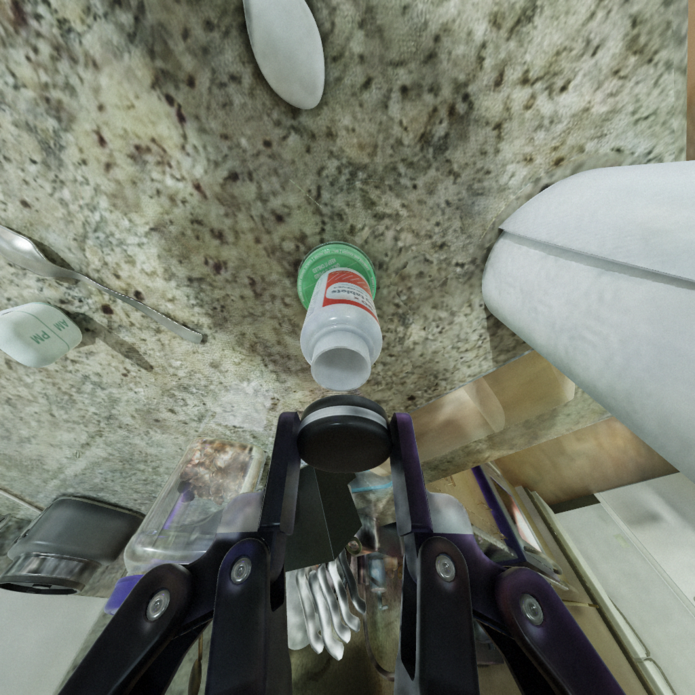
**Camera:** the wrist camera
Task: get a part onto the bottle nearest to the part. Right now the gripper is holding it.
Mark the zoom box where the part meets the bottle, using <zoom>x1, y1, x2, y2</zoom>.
<zoom>240, 320, 420, 500</zoom>
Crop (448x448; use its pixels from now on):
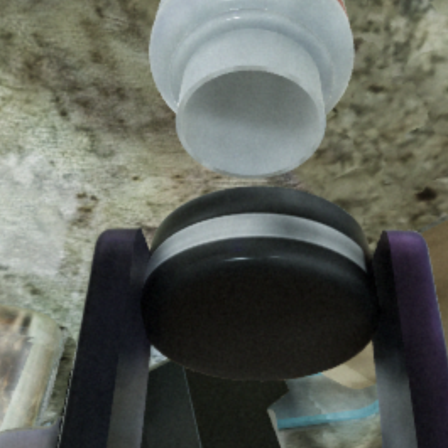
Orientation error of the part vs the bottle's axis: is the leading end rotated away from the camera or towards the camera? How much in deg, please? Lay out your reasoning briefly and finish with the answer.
If it were straight, the part would be seen about 54° from end-on
It's seen about 56° from end-on
Its back end leans 56 - 54 = 2° away from the camera, so its leading end points towards the camera
Answer: 2° towards
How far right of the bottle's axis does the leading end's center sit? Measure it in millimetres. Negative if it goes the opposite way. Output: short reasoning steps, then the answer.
Leading end at (260, 255), bottle at (250, 126)
Gap along the axis ≈ 24.7 mm
Pushed straight on, it lands at (259, 160)
Its miss has a component of 8.8 px right
Scale that way ≈ 4.63 px/mm
Offset = 8.8 / 4.63 = 1.9 mm
Answer: 1.9
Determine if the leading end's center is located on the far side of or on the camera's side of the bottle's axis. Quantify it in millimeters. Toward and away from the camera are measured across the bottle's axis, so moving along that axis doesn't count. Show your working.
Leading end at (260, 255), bottle at (250, 126)
Gap along the axis ≈ 24.7 mm
Pushed straight on, it lands at (259, 160)
Its miss has a component of 33.6 px away from the camera
Scale that way ≈ 3.41 px/mm
Offset = 33.6 / 3.41 = 9.9 mm
Answer: 9.9 mm to the far side
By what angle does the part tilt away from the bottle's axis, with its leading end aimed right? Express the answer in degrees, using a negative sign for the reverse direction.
1
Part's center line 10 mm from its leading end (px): (259, 306)
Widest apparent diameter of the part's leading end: 218 px
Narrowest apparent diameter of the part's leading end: 127 px
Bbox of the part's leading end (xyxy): [151, 184, 368, 311]
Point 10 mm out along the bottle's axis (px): (250, 160)
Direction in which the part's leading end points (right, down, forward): [0.00, -0.61, 0.79]
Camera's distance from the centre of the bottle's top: 11.8 cm
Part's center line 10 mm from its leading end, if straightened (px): (260, 304)
